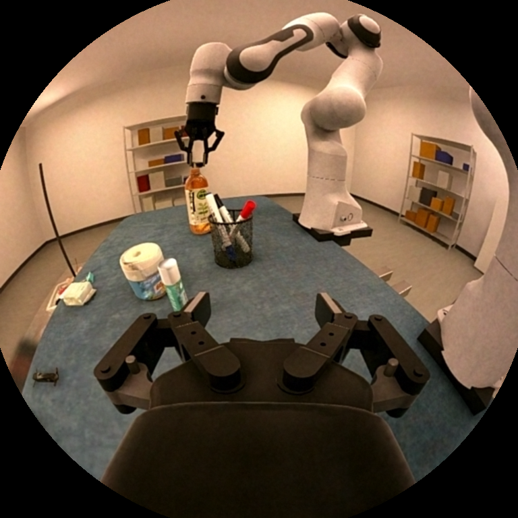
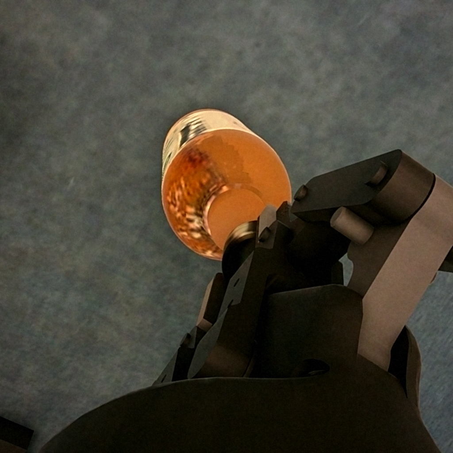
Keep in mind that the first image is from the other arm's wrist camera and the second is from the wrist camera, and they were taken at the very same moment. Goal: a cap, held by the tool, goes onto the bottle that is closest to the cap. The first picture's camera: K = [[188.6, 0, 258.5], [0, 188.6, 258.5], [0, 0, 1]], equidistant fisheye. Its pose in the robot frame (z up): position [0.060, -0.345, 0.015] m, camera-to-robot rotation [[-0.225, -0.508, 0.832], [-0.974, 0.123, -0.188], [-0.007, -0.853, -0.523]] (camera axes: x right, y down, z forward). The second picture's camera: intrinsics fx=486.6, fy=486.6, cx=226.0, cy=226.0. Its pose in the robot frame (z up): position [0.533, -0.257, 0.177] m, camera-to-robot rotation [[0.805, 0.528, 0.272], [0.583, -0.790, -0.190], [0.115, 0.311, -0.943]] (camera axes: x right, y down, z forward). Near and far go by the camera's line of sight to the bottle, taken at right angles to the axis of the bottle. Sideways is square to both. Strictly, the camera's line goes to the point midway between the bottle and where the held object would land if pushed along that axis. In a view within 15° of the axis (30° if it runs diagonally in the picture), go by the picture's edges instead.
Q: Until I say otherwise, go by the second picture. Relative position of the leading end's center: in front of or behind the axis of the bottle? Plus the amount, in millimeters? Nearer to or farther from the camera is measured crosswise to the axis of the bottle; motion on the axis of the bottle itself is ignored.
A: Behind, 13 mm
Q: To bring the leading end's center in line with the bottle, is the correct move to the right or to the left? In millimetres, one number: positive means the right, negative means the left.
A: -2
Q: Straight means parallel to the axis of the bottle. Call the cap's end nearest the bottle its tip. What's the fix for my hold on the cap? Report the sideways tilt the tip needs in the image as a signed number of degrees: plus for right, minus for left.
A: -8°
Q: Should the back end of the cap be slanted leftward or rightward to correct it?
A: It should be slanted rightward.
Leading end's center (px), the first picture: (197, 167)
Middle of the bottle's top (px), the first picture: (195, 168)
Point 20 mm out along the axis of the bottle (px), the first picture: (194, 161)
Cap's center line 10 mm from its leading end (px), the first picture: (197, 163)
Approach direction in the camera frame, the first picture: [0.01, 0.85, 0.52]
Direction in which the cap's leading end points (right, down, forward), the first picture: [-0.12, 0.80, 0.58]
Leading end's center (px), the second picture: (259, 253)
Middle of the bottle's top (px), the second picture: (240, 226)
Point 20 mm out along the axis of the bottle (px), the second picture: (248, 243)
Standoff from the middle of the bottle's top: 2 mm
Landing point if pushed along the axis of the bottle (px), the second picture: (258, 251)
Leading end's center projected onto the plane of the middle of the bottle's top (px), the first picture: (197, 168)
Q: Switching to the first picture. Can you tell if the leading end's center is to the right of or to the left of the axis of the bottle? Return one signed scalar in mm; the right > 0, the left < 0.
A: 6
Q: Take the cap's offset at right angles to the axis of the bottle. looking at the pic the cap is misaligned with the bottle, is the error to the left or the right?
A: to the right
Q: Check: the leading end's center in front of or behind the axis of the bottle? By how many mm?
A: Behind, 12 mm
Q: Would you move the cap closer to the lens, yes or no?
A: Yes
